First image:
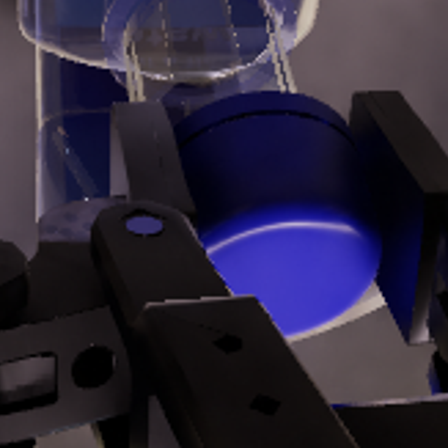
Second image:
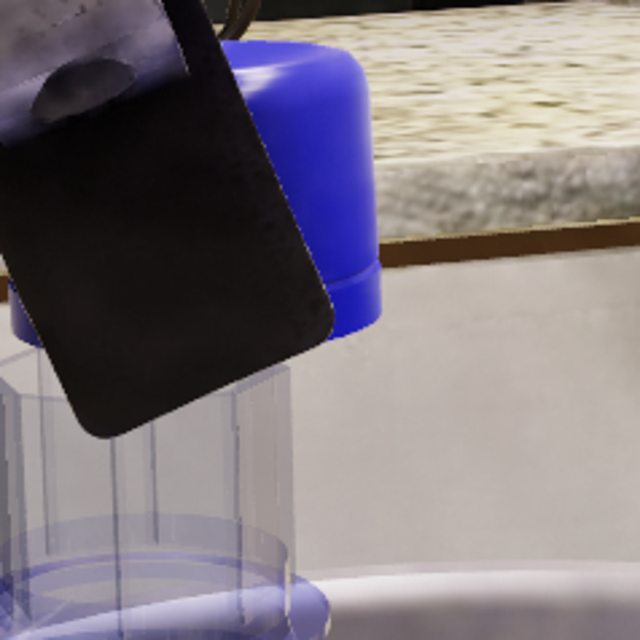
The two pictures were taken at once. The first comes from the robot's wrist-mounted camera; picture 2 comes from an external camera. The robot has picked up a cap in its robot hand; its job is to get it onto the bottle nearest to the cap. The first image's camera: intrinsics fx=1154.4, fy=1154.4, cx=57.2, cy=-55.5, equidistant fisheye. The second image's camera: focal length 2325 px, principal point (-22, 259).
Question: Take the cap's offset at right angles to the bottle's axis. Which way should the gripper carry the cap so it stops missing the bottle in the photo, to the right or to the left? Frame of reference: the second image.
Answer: It should carry it to the left.
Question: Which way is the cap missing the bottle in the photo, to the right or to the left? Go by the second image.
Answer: It's missing it to the right.
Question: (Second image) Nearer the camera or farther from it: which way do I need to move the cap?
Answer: Nearer the camera.
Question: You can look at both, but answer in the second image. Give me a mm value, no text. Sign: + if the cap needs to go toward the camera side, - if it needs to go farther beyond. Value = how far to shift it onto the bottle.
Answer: 6.1
